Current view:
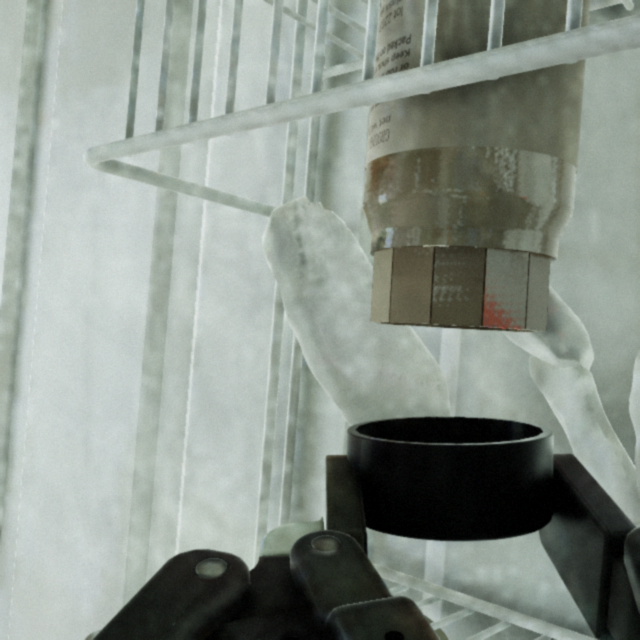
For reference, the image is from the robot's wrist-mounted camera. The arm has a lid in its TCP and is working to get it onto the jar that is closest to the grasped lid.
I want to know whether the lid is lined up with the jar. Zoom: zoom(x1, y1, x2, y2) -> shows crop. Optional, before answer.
zoom(270, 190, 630, 550)
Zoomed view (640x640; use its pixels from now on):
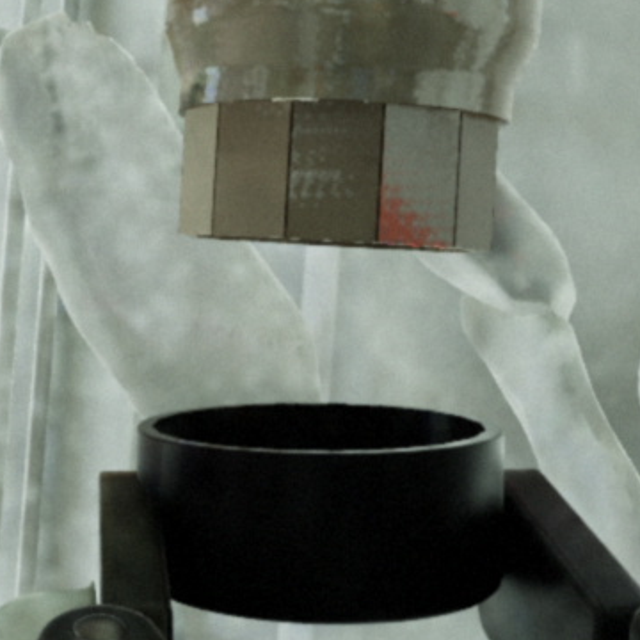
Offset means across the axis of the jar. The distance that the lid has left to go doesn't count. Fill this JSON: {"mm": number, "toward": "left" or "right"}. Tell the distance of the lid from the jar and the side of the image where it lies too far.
{"mm": 0.7, "toward": "left"}
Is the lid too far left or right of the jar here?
left
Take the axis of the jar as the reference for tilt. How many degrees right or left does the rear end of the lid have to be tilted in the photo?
5° left.
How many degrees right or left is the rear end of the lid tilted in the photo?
5° right.
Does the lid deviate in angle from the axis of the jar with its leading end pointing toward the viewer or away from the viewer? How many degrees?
toward, 1°
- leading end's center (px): x=315, y=424
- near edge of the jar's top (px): x=332, y=242
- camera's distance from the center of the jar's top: 16.5 cm
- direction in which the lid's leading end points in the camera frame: [-0.02, -1.00, 0.01]
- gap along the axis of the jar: 22.5 mm
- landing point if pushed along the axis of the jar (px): x=326, y=244
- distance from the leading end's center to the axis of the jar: 3.0 mm
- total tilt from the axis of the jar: 5°
